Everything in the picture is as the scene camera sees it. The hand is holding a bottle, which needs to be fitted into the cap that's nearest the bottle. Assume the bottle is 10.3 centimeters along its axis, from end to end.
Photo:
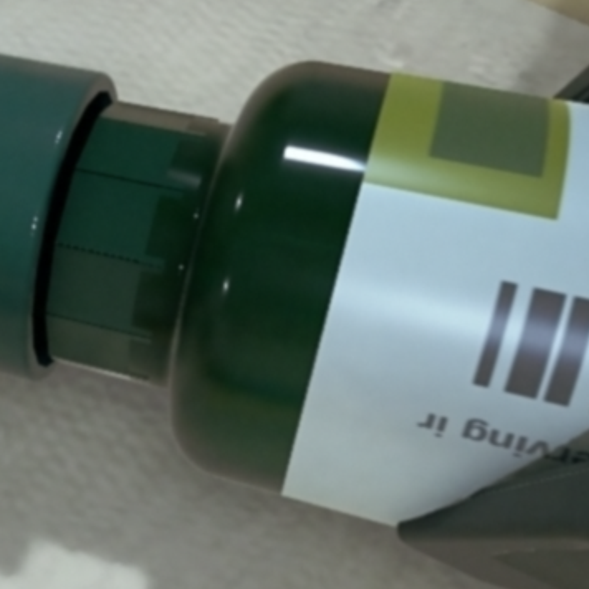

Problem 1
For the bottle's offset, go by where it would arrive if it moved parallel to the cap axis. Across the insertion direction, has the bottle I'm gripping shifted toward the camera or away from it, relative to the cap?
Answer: It has shifted away from the camera.
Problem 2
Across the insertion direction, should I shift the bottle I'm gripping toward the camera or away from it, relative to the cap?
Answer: I should shift it toward the camera.
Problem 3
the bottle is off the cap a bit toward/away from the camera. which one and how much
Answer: away, 2 mm
